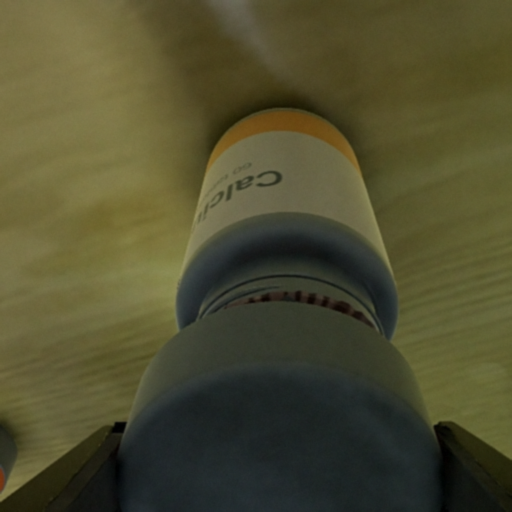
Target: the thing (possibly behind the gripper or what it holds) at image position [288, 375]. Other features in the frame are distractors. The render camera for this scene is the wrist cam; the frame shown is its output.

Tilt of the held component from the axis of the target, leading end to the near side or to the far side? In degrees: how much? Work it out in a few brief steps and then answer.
Leading end at [278, 424]
10 mm back along its center line: [278, 468]
If it were straight, that would be at [278, 472]
The difference has a component of 4.5 px to the near side
At about 3.96 px/mm, that's 4.5 / 3.96 = 1.1 mm
Its back end leans asin(1.1 / 10) = 6° that way, so its leading end points to the far side
Answer: 6° to the far side

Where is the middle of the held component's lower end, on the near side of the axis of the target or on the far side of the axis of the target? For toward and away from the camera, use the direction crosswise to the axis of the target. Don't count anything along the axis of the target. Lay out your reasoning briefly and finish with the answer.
Leading end at [278, 424], target at [288, 375]
Gap along the axis ≈ 13.8 mm
Pushed straight on, it lands at [277, 368]
Its miss has a component of 6.6 px to the near side
Scale that way ≈ 3.7 px/mm
Offset = 6.6 / 3.7 = 1.8 mm
Answer: near side

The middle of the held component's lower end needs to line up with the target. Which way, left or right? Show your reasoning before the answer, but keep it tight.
Leading end at [278, 424], target at [288, 375]
Gap along the axis ≈ 13.8 mm
Pushed straight on, it lands at [277, 368]
Its miss has a component of 10.8 px left
Scale that way ≈ 5.05 px/mm
Offset = 10.8 / 5.05 = 2.1 mm
Answer: right
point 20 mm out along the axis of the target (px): [291, 460]
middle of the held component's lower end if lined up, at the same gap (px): [290, 430]
